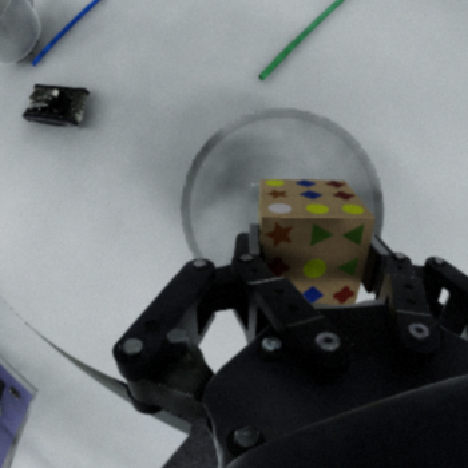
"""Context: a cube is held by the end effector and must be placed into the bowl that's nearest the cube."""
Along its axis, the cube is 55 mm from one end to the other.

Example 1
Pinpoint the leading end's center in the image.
(299, 218)

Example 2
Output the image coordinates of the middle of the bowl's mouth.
(288, 208)

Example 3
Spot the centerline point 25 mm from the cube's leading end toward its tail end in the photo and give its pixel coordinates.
(305, 237)

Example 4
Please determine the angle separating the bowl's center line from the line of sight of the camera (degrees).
12

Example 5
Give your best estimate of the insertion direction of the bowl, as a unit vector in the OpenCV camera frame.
[-0.04, 0.18, 0.98]

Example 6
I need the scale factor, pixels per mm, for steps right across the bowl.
1.4

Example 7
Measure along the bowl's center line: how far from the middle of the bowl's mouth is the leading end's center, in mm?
Hard to tell when looking along the axis: about 16 to 38 mm. A side view would settle it.

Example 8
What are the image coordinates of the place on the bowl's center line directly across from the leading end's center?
(294, 205)

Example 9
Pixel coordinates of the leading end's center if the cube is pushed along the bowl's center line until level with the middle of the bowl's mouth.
(293, 219)

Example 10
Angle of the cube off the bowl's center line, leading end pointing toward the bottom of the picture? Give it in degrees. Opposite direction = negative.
-29

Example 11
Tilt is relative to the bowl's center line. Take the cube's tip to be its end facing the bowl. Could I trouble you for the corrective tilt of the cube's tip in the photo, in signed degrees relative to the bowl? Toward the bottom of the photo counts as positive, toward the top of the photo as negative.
+29°

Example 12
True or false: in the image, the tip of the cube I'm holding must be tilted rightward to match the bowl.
False

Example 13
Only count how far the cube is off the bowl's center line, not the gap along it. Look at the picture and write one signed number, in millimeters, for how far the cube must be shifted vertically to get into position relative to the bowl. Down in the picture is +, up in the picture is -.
-8.3 mm

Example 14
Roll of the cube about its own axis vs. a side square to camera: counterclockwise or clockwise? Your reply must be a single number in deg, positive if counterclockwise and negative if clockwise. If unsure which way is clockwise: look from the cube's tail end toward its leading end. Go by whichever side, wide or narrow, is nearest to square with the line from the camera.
-20

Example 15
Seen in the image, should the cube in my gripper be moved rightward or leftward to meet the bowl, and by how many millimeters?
Leftward, 3.2 mm

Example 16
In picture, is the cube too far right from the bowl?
Yes
